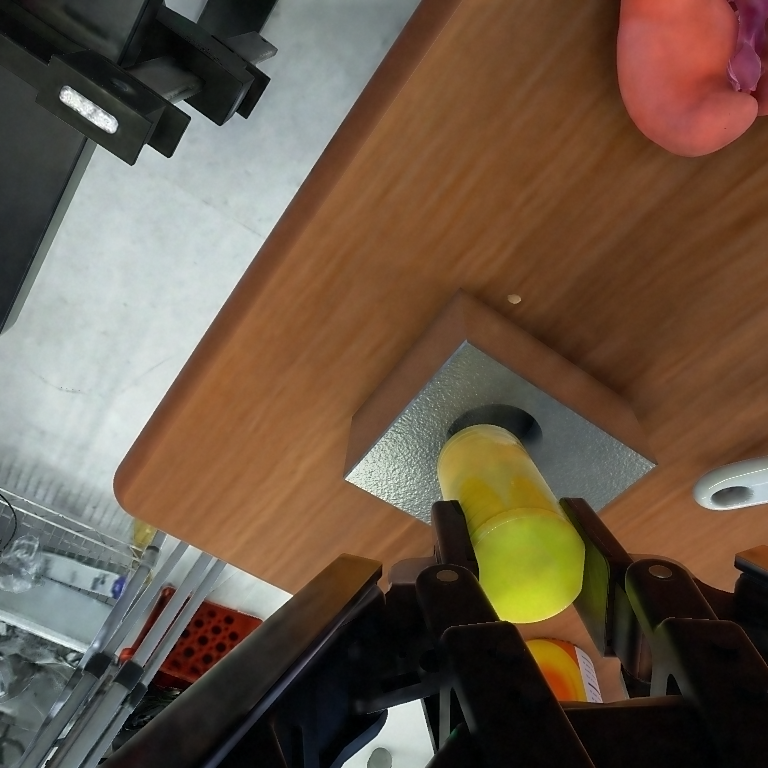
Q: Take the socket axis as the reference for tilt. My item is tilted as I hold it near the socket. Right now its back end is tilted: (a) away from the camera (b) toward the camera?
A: b

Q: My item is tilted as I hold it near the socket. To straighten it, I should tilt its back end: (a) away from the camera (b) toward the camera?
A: a

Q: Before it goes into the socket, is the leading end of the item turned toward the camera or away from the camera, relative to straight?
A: away

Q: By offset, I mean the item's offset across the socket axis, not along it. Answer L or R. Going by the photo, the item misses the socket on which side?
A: L

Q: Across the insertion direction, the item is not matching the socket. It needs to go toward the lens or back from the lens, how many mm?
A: Toward the lens, 4 mm.

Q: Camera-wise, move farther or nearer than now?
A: Nearer

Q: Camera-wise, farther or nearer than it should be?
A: Farther

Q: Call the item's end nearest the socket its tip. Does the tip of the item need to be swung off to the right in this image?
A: Yes.

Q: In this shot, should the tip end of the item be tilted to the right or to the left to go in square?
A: It should be tilted to the right.
